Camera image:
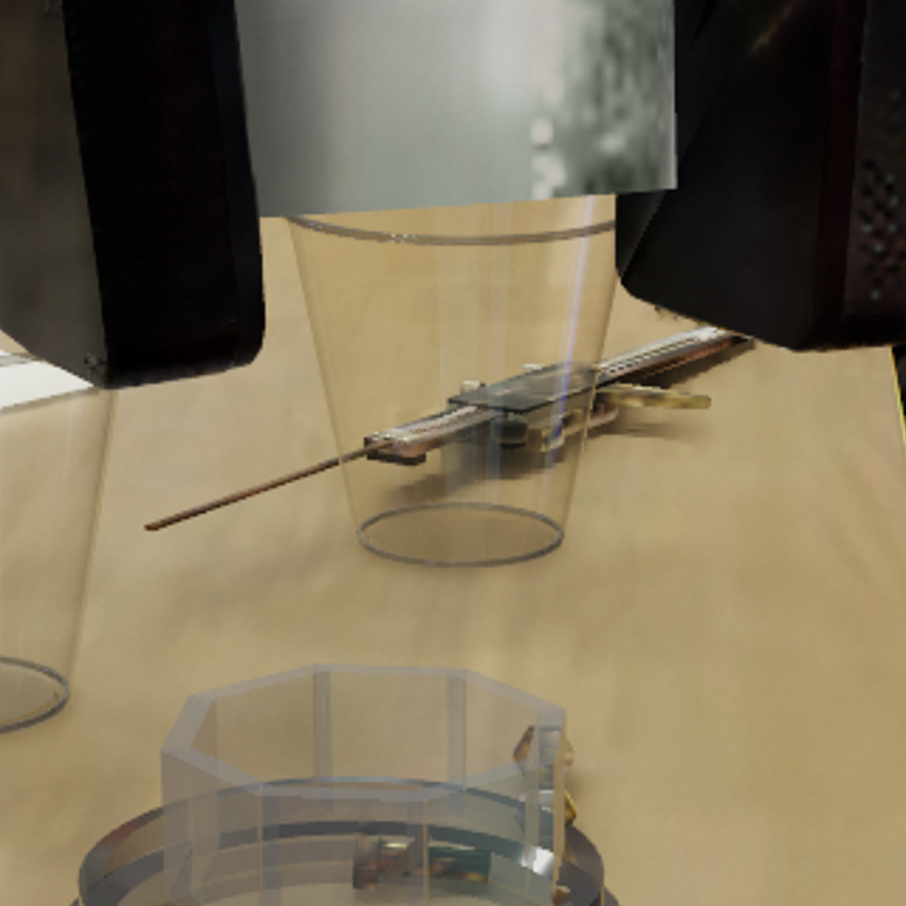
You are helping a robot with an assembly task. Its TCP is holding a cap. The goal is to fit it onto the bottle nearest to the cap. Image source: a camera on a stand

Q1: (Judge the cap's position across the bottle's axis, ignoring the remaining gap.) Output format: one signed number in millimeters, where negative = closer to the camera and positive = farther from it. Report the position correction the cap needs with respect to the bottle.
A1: 4
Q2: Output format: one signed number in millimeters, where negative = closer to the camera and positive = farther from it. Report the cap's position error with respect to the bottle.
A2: -4
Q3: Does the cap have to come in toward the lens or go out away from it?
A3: out
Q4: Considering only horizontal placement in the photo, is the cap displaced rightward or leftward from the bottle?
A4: It's displaced rightward.
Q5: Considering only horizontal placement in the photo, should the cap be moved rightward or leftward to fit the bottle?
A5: It should be moved leftward.
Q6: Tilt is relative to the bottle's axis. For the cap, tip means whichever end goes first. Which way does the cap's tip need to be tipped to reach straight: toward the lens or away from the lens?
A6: Away from the lens, by 11°.
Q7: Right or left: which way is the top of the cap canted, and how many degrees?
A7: Left, 4 degrees
